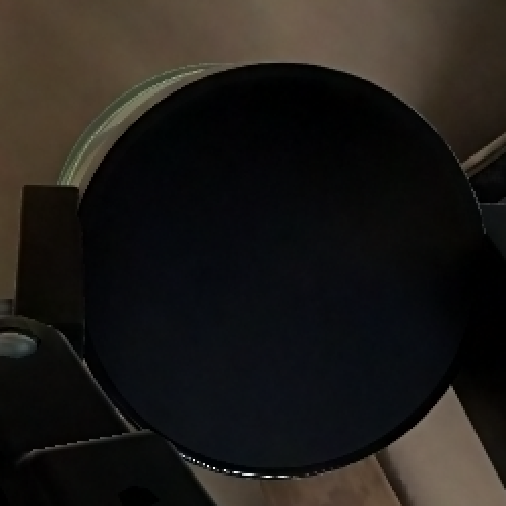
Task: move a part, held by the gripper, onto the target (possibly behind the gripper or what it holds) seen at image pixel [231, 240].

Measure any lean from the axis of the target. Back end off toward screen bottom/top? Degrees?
Toward screen bottom, 5.3°
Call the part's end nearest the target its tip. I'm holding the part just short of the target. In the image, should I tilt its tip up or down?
Down
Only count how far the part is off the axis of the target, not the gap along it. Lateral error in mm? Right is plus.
3.1 mm
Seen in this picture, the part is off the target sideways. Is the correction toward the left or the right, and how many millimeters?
Toward the left, 3.1 mm
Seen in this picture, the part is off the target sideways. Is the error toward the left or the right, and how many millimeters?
Toward the right, 3.1 mm
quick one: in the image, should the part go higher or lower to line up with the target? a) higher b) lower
a
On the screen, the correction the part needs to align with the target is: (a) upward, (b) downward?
(a) upward
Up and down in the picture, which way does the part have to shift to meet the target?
Up
